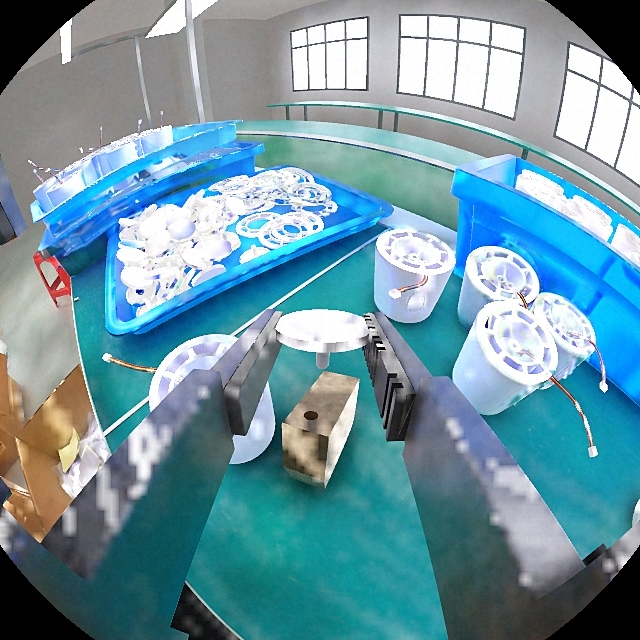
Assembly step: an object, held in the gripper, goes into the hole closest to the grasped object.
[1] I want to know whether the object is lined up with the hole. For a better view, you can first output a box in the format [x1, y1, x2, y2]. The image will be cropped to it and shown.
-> [250, 300, 400, 450]
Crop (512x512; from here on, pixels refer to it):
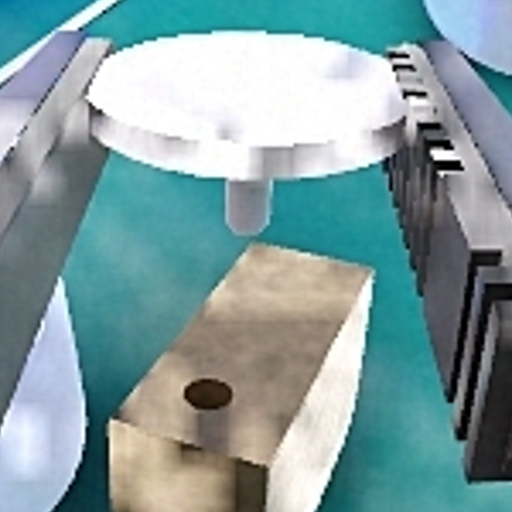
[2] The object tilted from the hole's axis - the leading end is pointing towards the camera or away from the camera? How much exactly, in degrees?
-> towards, 1°
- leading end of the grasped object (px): (247, 228)
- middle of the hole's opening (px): (208, 394)
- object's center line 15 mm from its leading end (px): (251, 91)
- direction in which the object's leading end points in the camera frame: [-0.02, 0.95, 0.30]
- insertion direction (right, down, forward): [-0.05, 0.95, 0.31]
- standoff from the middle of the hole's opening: 22.3 mm
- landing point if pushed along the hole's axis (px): (235, 397)
